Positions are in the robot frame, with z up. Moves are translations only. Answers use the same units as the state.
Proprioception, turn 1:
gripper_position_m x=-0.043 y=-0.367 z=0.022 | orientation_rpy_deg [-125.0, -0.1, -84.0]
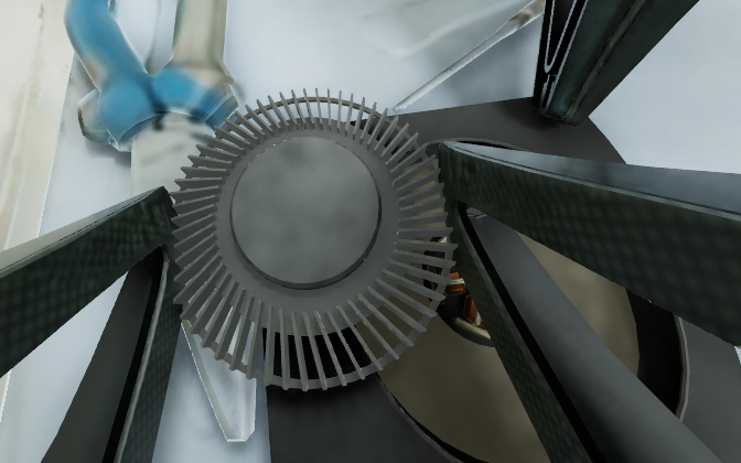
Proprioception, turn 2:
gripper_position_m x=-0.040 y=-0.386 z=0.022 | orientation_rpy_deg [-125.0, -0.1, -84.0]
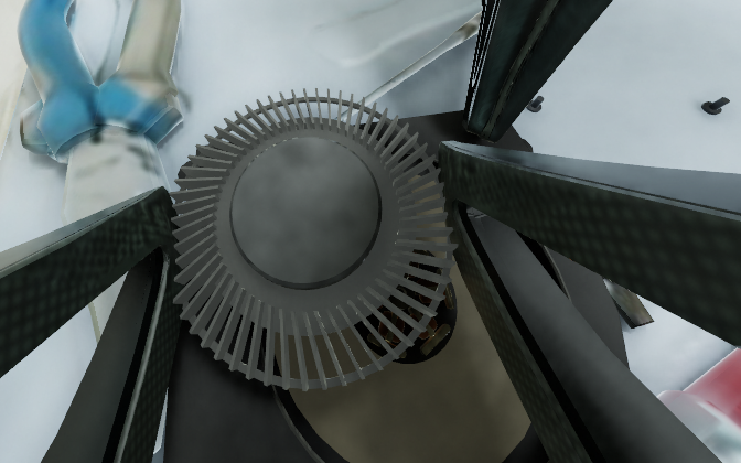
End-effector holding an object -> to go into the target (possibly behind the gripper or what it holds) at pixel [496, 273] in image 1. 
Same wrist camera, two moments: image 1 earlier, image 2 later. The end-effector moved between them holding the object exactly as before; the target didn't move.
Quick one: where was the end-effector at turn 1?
x=-0.043 y=-0.367 z=0.022

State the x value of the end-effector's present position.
-0.040

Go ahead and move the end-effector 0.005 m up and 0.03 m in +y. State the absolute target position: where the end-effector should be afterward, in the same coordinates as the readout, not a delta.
x=-0.040 y=-0.356 z=0.027
